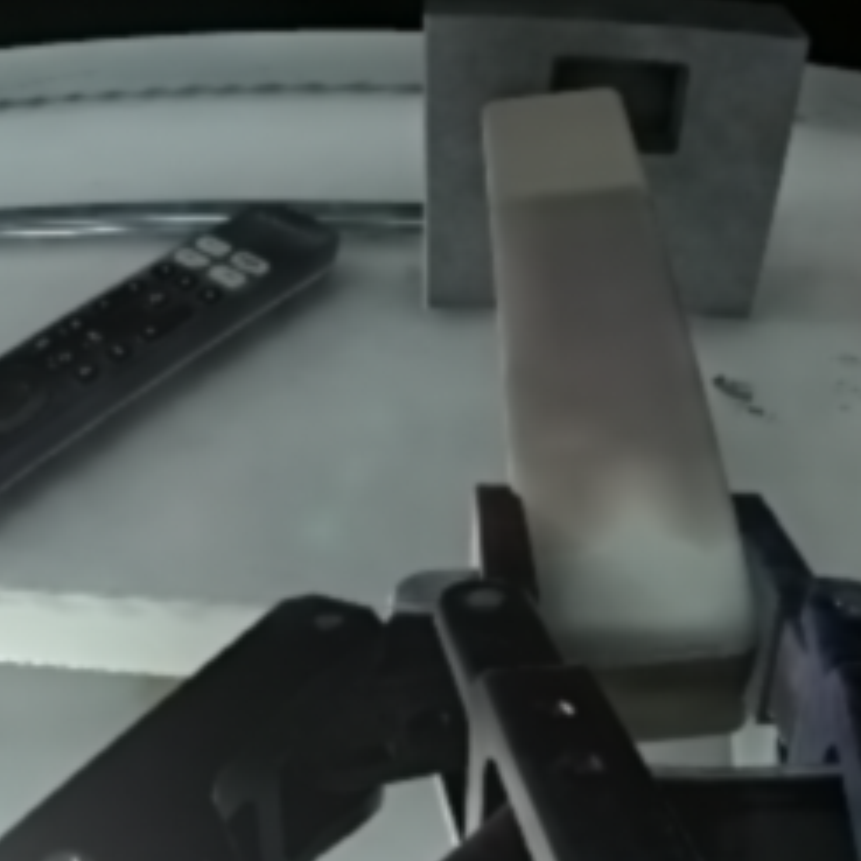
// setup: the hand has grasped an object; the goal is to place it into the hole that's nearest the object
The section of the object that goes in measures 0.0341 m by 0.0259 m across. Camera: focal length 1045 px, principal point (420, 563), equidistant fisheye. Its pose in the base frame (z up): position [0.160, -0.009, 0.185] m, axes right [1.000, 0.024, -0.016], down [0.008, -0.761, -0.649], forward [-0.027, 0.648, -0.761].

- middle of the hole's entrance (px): (617, 106)
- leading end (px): (554, 135)
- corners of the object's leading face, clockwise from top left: (483, 99), (614, 84), (621, 170), (498, 184)
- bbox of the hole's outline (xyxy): [546, 54, 690, 155]
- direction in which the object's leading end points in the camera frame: [0.02, -0.80, 0.60]
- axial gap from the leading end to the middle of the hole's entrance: 0.016 m
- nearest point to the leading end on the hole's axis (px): (626, 132)
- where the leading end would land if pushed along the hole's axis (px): (549, 108)
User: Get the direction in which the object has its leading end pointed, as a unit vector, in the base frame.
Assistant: [0.00, 1.00, 0.06]
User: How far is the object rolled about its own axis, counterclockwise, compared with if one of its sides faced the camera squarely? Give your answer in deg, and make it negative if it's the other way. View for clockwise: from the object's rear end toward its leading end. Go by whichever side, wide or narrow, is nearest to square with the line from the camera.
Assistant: -2
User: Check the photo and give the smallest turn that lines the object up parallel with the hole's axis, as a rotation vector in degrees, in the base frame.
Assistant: [-4, 0, 0]
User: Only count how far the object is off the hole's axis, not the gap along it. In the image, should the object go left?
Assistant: No
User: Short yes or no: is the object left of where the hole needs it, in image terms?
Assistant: Yes
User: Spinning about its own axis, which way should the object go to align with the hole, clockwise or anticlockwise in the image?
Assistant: It should go clockwise.
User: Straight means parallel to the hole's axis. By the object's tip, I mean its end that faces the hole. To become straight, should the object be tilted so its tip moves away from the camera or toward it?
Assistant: It should be tilted so its tip moves away from the camera.
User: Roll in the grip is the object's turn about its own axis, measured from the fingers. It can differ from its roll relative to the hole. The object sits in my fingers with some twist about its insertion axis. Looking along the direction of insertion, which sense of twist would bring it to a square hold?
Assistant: Clockwise
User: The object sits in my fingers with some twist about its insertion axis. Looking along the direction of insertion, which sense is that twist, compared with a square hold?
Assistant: Counterclockwise
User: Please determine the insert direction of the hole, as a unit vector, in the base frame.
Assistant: [0.00, 1.00, 0.00]
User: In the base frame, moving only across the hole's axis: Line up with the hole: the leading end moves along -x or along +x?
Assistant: +x
